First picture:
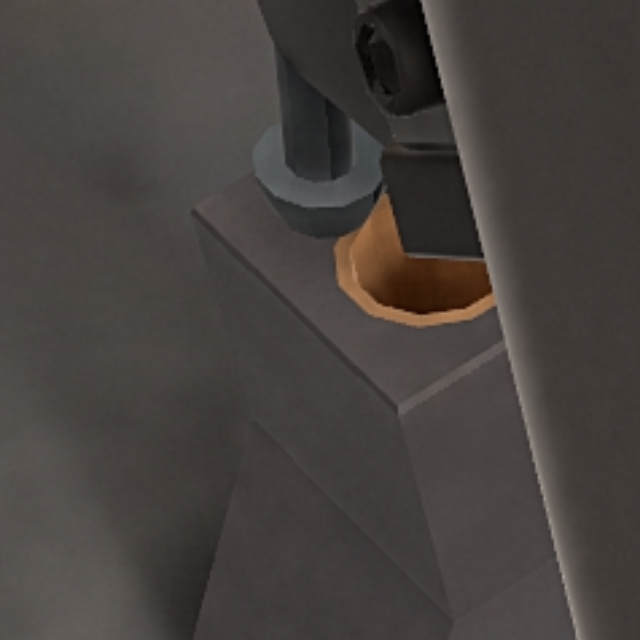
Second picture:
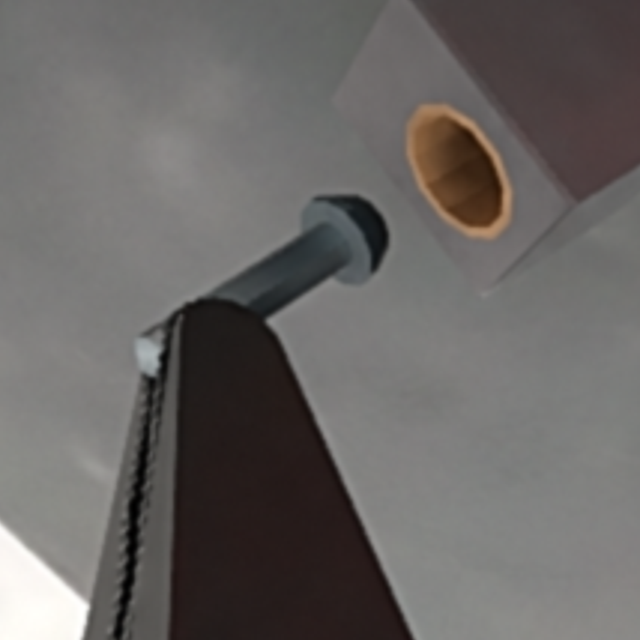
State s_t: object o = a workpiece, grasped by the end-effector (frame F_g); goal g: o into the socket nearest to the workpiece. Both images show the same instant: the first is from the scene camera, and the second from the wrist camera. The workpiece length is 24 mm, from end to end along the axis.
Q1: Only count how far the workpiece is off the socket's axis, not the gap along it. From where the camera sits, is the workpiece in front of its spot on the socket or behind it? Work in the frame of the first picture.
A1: in front
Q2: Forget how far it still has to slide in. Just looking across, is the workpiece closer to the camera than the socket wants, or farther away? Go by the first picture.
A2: closer
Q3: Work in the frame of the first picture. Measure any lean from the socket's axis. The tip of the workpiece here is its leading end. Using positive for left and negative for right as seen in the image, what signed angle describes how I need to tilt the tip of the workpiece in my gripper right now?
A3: -7°
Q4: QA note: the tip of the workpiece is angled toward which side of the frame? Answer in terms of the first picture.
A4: Left
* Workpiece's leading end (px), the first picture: (324, 210)
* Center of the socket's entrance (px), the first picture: (435, 251)
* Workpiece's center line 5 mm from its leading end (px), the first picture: (318, 143)
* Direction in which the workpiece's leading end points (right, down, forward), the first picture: [0.00, 0.69, 0.73]
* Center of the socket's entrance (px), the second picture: (457, 172)
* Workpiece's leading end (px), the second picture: (368, 222)
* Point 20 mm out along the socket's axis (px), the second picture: (253, 290)
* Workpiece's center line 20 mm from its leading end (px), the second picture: (179, 344)
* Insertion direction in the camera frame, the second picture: [0.77, -0.47, 0.43]
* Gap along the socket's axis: 6.0 mm
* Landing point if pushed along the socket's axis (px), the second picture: (423, 190)
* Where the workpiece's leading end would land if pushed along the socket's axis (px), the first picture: (345, 286)
